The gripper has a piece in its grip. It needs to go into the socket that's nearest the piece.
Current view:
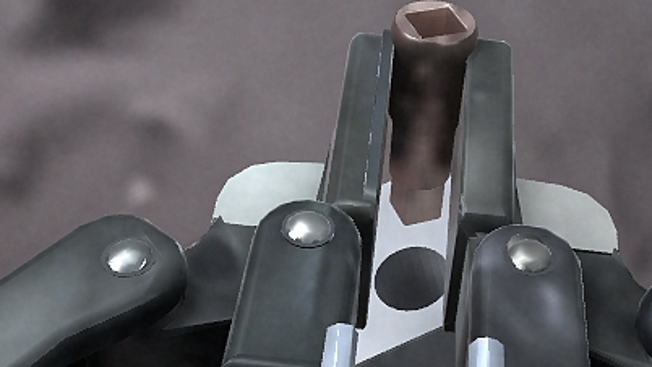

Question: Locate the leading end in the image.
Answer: x=414, y=210

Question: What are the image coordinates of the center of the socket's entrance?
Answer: x=412, y=278

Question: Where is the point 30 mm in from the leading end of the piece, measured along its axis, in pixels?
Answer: x=432, y=46

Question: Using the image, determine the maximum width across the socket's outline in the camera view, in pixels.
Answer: 78 px

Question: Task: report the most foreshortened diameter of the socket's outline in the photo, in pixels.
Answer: 63 px

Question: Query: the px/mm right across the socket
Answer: 5.9

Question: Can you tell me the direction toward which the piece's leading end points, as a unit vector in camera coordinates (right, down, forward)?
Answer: [-0.06, 0.81, 0.58]

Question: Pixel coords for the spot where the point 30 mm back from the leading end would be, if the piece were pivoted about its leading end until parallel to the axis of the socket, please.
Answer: x=375, y=72

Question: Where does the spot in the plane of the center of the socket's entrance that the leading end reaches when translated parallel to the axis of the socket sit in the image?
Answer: x=437, y=291

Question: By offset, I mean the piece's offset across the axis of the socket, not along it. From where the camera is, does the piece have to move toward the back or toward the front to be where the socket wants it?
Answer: back

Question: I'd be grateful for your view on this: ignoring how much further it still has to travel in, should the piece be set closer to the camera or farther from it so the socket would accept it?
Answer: farther

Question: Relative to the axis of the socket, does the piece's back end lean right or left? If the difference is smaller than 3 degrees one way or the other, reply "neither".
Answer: right

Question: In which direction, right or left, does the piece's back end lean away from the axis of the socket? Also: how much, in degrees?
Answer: right, 17 degrees

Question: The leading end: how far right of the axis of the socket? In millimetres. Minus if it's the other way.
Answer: +3.5

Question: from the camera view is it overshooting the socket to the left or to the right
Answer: to the right

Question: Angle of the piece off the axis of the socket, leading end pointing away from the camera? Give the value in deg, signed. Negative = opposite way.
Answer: -7

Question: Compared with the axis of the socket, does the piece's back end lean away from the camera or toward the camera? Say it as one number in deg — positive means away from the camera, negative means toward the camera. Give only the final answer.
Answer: +7
